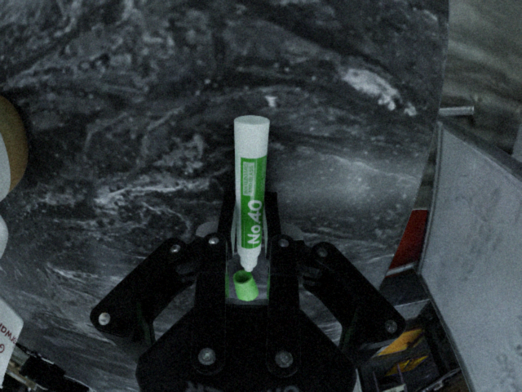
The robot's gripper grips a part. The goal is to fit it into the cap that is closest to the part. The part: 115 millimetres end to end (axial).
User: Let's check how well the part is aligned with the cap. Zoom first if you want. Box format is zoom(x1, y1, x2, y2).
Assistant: zoom(210, 230, 310, 330)
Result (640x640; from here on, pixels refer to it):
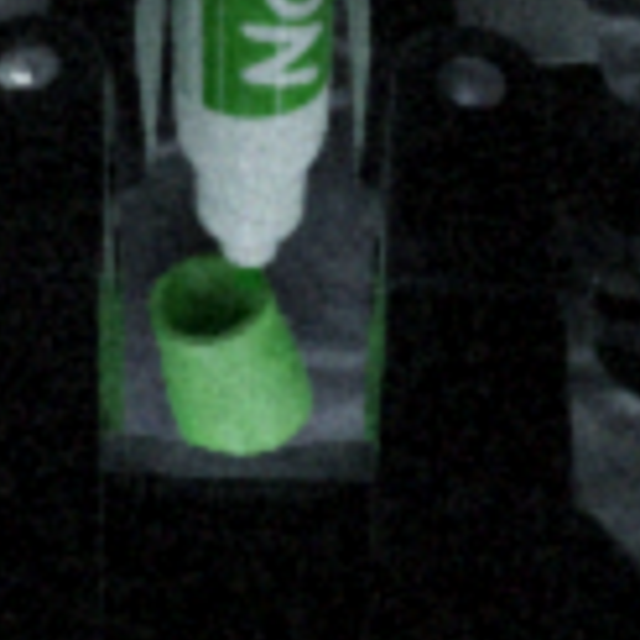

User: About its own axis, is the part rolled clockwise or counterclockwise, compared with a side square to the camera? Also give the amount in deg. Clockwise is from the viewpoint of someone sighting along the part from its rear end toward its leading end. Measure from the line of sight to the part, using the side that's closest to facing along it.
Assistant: Hard to tell from this view: probably between 20° clockwise and 9° counterclockwise. A closer look or another angle would help.

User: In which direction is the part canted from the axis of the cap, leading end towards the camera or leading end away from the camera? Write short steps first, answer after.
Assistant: If it were straight, the part would be seen about 43° from end-on
It's seen about 40° from end-on
Its rear end leans 43 - 40 = 3° towards the camera, so its leading end points away from the camera
Answer: away

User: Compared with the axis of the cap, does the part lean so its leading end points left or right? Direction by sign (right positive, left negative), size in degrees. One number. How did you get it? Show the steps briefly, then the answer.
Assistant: Leading end at (248, 280)
30 mm back along its center line: (251, 97)
If it were straight, that would be at (195, 97)
The difference has a component of 52.9 px right
At about 9.35 px/mm, that's 52.9 / 9.35 = 5.7 mm
Its rear end leans asin(5.7 / 30) = 11° that way, so its leading end points left
Answer: -11

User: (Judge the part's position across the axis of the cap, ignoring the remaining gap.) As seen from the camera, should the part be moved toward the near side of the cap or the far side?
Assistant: far

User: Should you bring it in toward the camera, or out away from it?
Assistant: Out away from it
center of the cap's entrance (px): (208, 297)
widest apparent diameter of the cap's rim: 102 px
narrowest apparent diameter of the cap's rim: 75 px
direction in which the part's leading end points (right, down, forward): [-0.04, 0.85, 0.53]
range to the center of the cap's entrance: 20.8 cm
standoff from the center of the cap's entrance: 8.3 mm
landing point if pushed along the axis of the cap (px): (261, 324)
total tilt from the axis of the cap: 11°
